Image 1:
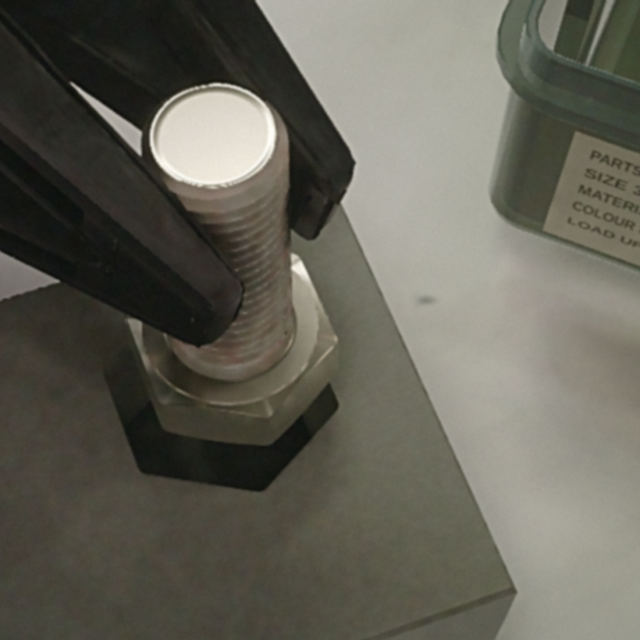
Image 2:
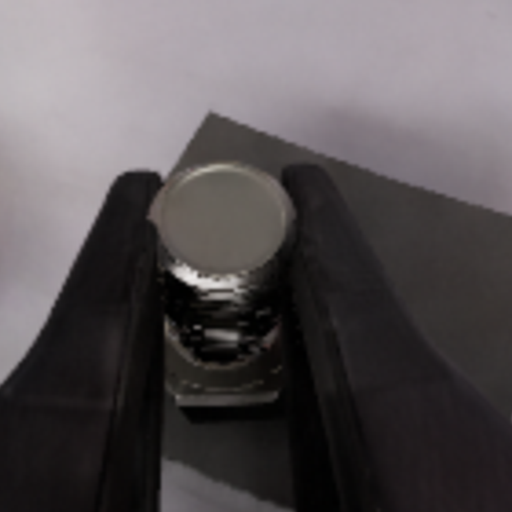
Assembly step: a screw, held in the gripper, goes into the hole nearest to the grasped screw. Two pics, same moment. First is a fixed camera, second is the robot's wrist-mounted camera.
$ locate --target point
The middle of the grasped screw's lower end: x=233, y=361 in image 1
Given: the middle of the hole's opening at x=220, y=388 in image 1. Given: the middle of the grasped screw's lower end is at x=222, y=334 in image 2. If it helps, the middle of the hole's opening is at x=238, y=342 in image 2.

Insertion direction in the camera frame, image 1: [-0.02, 0.42, 0.91]
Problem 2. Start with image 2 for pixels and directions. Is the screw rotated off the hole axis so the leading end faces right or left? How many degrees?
Left, 0.9°
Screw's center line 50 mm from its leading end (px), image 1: x=213, y=136
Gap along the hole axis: 0.4 cm
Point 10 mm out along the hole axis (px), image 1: x=221, y=354
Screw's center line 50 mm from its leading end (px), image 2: x=222, y=219
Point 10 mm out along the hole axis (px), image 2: x=238, y=322
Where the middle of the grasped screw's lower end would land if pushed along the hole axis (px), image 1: x=232, y=375
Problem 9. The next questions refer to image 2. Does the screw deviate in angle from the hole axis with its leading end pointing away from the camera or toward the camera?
Away
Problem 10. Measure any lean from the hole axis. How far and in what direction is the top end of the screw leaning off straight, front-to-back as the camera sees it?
3.7° toward the camera
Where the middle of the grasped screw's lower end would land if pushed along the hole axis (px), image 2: x=222, y=342
